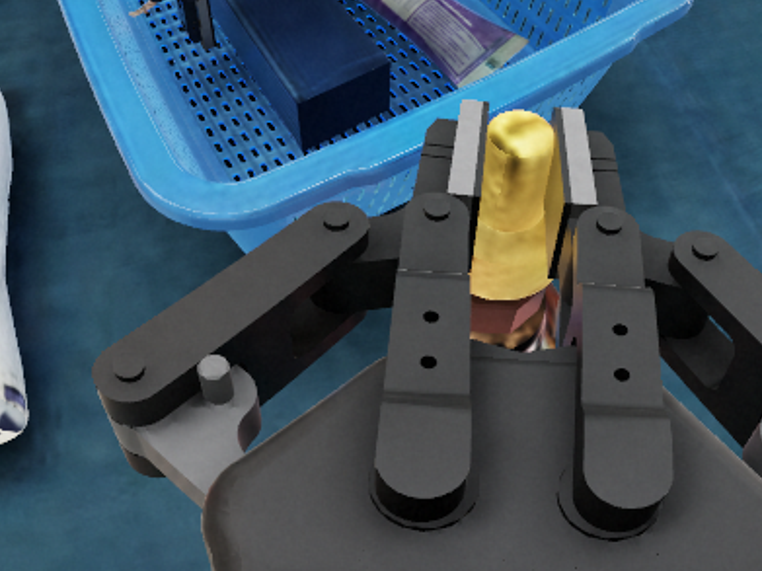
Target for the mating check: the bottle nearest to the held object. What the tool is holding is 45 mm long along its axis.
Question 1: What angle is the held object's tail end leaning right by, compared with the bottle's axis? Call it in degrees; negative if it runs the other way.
-1
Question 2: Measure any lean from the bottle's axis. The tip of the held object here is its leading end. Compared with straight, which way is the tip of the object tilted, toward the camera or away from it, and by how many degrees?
Toward the camera, 3°
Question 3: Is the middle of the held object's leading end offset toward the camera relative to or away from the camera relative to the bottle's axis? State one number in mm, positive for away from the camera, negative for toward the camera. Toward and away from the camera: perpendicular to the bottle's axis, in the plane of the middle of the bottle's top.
4
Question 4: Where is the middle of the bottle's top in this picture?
(495, 264)
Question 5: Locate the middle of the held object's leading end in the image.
(498, 247)
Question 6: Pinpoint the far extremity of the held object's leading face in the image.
(510, 199)
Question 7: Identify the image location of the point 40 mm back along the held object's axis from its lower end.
(518, 147)
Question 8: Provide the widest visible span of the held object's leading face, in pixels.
131 px
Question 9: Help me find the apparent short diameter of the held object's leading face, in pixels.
103 px
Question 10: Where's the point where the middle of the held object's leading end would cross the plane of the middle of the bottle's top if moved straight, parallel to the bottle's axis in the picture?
(497, 252)
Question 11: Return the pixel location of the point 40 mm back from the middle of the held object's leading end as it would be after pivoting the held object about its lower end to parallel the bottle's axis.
(520, 155)
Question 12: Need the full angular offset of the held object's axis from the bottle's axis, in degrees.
4°
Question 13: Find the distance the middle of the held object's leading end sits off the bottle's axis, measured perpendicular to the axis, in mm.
4 mm
